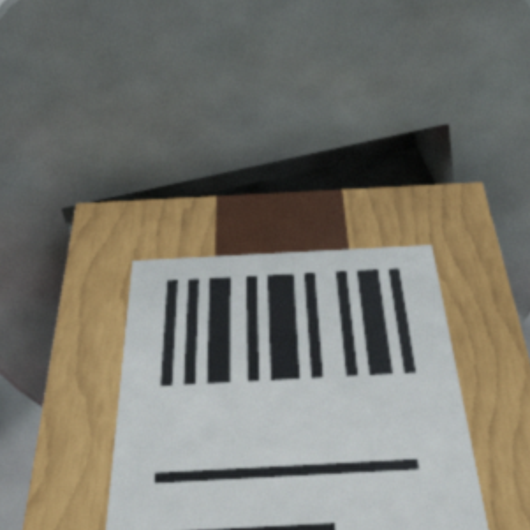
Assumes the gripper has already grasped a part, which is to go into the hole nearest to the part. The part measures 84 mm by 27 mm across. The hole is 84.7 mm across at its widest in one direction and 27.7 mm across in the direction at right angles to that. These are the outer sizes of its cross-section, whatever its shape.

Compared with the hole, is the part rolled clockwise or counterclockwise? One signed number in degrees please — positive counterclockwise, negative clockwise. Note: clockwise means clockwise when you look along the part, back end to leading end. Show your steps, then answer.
Across its leading end, its midline runs from (85, 250) to (477, 230)
Matched to the hole, that would run from (90, 266) to (478, 213)
So it's rolled about 6° clockwise
Answer: -6
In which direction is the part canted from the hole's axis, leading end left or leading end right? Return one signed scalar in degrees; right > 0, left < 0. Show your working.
Leading end at (281, 240)
50 mm back along its center line: (290, 426)
If it were straight, that would be at (322, 396)
The difference has a component of 38.5 px left
At about 5.6 px/mm, that's 38.5 / 5.6 = 6.9 mm
Its back end leans asin(6.9 / 50) = 8° that way, so its leading end points right
Answer: 8
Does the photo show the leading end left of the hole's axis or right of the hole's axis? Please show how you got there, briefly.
Leading end at (281, 240), hole at (267, 218)
Gap along the axis ≈ 8.8 mm
Pushed straight in, it lands at (276, 218)
Its miss has a component of 8.7 px right
Scale that way ≈ 4.53 px/mm
Offset = 8.7 / 4.53 = 1.9 mm
Answer: right
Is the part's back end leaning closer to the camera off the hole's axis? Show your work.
If it were straight, the part would be seen about 35° from end-on
It's seen about 42° from end-on
Its back end leans 42 - 35 = 7° farther from the camera, so its leading end points closer to the camera
Answer: no
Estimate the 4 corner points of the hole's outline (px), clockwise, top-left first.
(61, 208), (448, 123), (458, 228), (94, 309)
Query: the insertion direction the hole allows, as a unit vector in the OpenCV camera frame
[-0.15, -0.53, 0.83]
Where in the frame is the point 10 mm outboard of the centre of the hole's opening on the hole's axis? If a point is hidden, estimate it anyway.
(273, 243)
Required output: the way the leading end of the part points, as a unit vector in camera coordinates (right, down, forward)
[-0.03, -0.65, 0.76]
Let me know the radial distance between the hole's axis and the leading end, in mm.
2.0
